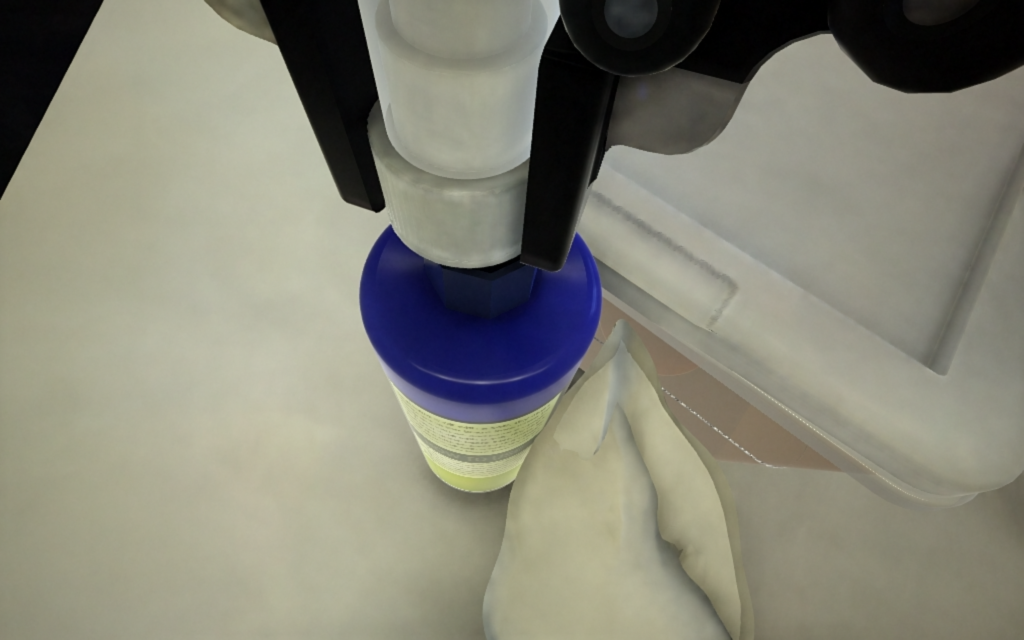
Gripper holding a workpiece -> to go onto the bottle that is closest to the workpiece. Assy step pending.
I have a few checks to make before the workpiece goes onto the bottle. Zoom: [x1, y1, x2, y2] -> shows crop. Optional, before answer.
[230, 0, 720, 490]
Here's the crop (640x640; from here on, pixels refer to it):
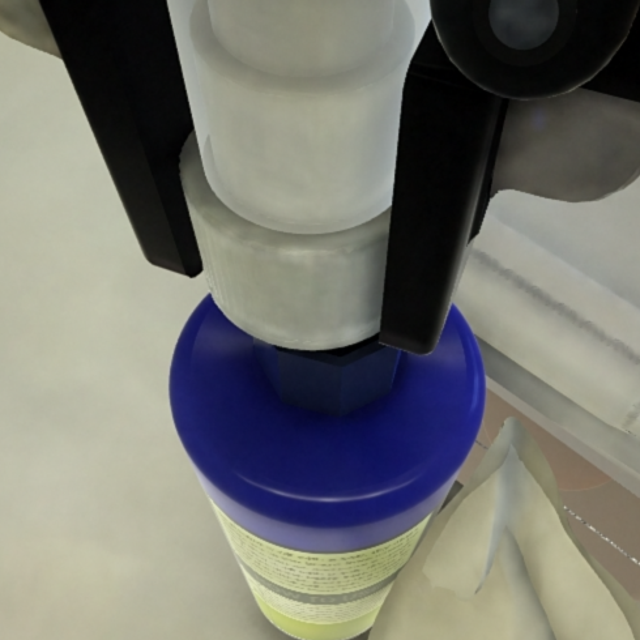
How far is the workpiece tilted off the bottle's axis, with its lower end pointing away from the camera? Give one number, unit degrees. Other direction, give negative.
0
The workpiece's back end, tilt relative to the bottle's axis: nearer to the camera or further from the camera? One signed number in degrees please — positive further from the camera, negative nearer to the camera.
0
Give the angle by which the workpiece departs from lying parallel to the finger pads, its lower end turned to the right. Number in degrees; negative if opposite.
0
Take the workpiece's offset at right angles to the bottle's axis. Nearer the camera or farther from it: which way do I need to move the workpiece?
Nearer the camera.
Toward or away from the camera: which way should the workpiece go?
Toward the camera
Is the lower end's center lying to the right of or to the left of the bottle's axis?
Left
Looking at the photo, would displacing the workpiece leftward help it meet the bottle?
No
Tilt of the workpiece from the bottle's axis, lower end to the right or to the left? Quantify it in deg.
1° right
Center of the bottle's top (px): (331, 294)
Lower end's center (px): (313, 260)
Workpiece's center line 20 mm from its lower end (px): (307, 131)
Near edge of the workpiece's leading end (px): (312, 351)
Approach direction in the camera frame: [-0.06, 0.44, 0.90]
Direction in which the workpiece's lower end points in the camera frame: [-0.05, 0.44, 0.90]
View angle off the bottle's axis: 37°
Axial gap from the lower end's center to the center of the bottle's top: 3 mm
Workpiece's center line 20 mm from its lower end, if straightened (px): (310, 132)
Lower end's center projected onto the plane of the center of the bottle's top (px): (313, 274)
